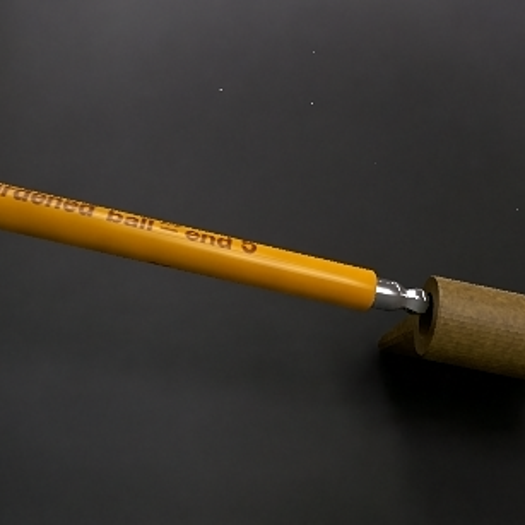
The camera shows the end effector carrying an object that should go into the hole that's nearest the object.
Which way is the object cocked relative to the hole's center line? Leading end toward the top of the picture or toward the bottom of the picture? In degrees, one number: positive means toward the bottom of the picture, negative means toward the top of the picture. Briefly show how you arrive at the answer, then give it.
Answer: Leading end at (425, 304)
50 mm back along its center line: (166, 245)
If it were straight, that would be at (165, 249)
The difference has a component of 4.3 px toward the top of the picture
At about 5.61 px/mm, that's 4.3 / 5.61 = 0.8 mm
Its tail end leans asin(0.8 / 50) = 1° that way, so its leading end points toward the bottom of the picture
=> 1
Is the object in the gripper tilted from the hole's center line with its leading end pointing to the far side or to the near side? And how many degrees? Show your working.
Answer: If it were straight, the object would be seen about 74° from end-on
It's seen about 69° from end-on
Its tail end leans 74 - 69 = 5° to the near side, so its leading end points to the far side
=> Far side, 5°
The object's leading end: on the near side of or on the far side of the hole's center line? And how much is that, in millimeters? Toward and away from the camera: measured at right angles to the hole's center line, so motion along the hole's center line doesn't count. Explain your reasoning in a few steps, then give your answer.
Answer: Leading end at (425, 304), hole at (426, 315)
Gap along the axis ≈ 1.0 mm
Pushed straight in, it lands at (431, 305)
Its miss has a component of 3.3 px to the near side
Scale that way ≈ 1.49 px/mm
Offset = 3.3 / 1.49 = 2.2 mm
=> Near side, 2.2 mm
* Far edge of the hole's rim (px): (419, 313)
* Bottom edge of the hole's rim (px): (422, 338)
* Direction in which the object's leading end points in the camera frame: [0.95, 0.25, 0.17]
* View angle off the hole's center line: 74°
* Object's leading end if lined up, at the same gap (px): (420, 314)
